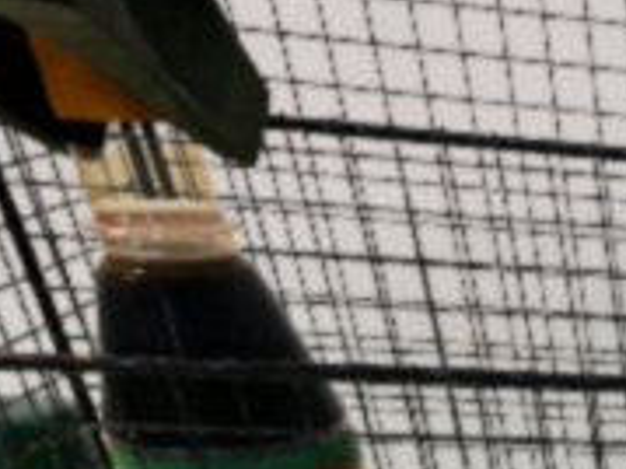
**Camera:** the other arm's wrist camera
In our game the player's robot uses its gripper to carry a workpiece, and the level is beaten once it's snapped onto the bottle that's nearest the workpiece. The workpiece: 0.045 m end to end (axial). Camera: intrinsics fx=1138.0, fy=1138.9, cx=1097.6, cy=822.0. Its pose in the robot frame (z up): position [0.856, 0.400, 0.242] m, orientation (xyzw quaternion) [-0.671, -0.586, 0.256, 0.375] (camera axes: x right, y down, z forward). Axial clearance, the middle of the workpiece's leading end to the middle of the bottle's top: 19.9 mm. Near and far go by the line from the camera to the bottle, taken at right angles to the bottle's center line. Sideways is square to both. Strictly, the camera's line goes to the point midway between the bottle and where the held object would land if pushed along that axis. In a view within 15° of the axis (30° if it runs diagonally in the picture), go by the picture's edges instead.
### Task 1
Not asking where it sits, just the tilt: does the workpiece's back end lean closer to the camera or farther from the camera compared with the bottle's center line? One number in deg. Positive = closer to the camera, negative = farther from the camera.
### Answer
-3
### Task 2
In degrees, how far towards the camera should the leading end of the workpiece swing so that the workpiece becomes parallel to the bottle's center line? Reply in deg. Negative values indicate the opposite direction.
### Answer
-3
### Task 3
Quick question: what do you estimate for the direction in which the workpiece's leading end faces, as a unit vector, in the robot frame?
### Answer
[0.03, 0.04, -1.00]
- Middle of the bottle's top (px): [158, 209]
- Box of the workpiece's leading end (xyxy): [55, 111, 223, 122]
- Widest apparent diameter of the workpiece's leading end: 167 px
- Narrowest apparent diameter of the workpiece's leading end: 11 px
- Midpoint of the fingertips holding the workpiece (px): [172, 122]
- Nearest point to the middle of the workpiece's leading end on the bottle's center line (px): [124, 113]
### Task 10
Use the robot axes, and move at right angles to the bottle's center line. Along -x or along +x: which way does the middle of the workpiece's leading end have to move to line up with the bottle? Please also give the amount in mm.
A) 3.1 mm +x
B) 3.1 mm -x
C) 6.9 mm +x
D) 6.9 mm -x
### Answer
B
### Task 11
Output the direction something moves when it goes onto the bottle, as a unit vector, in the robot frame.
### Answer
[0.00, 0.00, -1.00]
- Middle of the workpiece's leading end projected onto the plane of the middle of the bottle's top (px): [174, 212]
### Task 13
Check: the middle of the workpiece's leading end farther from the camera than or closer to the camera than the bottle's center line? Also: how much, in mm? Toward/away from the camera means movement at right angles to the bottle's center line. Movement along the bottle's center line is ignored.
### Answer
Unclear from this view: probably between 15.0 mm closer and 3.0 mm farther. I'd look again from closer, or from another side.
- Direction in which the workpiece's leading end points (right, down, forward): [-0.05, 0.82, 0.57]
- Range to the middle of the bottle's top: 38.9 cm
